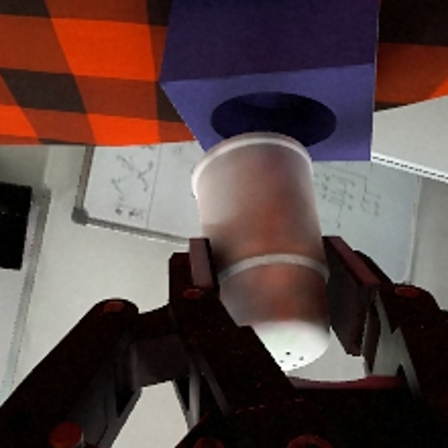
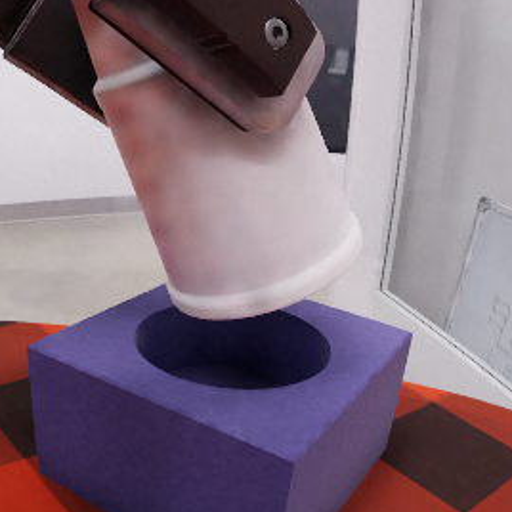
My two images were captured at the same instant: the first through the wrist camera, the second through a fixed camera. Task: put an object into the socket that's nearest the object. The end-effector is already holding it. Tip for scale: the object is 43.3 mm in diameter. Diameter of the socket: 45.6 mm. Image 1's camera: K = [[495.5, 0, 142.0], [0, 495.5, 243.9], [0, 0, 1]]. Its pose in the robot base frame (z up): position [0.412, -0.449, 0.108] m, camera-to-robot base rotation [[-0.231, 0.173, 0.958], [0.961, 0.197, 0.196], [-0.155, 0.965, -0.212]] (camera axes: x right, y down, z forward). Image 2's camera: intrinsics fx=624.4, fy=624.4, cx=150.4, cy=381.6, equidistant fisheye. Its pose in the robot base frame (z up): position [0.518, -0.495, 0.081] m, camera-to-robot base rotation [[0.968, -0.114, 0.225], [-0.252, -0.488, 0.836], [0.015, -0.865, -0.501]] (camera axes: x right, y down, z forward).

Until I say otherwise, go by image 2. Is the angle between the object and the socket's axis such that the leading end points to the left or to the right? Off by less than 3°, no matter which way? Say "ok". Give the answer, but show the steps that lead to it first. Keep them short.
Leading end at (265, 263)
30 mm back along its center line: (215, 135)
If it were straight, that would be at (276, 124)
The difference has a component of 59.9 px to the left
At about 5.07 px/mm, that's 59.9 / 5.07 = 11.8 mm
Its back end leans asin(11.8 / 30) = 23° that way, so its leading end points to the right
So: Right

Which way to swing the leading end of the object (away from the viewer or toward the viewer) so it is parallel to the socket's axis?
Toward

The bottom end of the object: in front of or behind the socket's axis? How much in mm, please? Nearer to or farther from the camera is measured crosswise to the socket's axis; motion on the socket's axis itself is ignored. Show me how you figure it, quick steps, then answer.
Image 2: leading end at (265, 263), socket at (233, 339)
Image 1: leading end at (250, 174), socket at (271, 124)
Let g be the gap along the axis, d the offset away from image 2's camera, and s the offset to the right in image 2
s ≈ 5.8 mm
In image 2 it looks 16.7 mm out along the axis: 0.9 g + 0.43 d - 0.01 s = 16.7
In image 1 it looks -5.5 mm across the axis (right is positive): 0.65 d - 0.76 s = -5.5
Solving: g = 19.4 mm, d = -1.7 mm
So: In front, 1.7 mm

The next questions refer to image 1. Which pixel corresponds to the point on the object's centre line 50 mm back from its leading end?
(270, 292)

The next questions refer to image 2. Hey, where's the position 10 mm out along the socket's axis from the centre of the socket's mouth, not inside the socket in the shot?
(236, 298)

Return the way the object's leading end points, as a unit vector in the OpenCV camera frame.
[0.40, 0.76, 0.51]

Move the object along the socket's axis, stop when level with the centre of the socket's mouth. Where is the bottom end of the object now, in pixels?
(258, 344)

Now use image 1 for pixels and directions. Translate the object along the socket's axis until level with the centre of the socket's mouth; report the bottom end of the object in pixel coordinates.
(256, 126)

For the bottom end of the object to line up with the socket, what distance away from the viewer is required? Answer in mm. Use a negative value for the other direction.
-2.6

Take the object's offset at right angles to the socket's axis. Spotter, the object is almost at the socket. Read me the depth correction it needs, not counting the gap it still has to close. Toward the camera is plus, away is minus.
+2.6 mm
